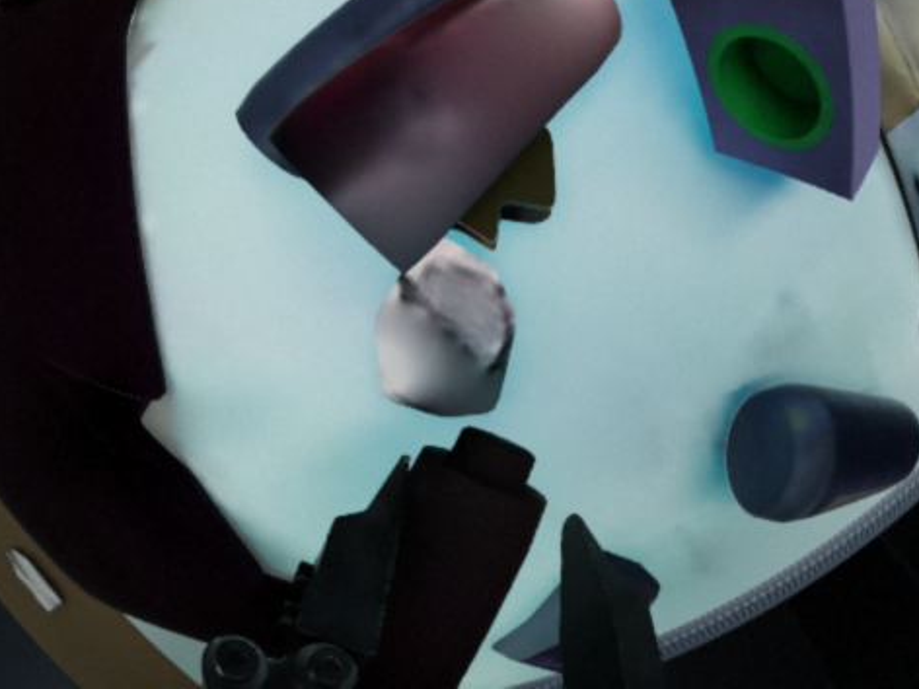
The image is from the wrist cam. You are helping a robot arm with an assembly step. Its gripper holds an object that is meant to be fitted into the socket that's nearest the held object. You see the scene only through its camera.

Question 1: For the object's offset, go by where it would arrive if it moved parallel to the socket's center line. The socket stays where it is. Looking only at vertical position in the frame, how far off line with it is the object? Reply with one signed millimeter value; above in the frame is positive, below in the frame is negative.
-10.7 mm
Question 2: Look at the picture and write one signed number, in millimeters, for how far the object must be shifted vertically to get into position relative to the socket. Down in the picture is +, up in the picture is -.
-10.7 mm
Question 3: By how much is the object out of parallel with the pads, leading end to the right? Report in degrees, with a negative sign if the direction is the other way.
0.0
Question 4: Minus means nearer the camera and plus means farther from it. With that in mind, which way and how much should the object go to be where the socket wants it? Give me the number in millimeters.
-4.4 mm
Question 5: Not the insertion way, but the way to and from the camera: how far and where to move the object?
4.4 mm closer to the camera
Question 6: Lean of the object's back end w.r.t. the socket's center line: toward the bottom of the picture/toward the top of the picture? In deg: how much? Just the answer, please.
Down, 22.5 deg
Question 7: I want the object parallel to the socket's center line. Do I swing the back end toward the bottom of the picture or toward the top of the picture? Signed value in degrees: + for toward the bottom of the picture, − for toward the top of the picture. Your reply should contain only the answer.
-22.5
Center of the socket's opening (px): (767, 89)
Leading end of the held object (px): (500, 440)
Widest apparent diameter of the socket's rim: 121 px
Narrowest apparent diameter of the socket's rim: 81 px
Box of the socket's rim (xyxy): [718, 36, 821, 138]
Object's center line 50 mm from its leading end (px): (418, 612)
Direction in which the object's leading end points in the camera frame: [0.40, -0.91, 0.10]
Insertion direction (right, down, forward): [0.72, -0.70, 0.02]
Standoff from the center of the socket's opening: 127.3 mm
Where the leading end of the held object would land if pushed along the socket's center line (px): (787, 120)
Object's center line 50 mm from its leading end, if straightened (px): (355, 567)
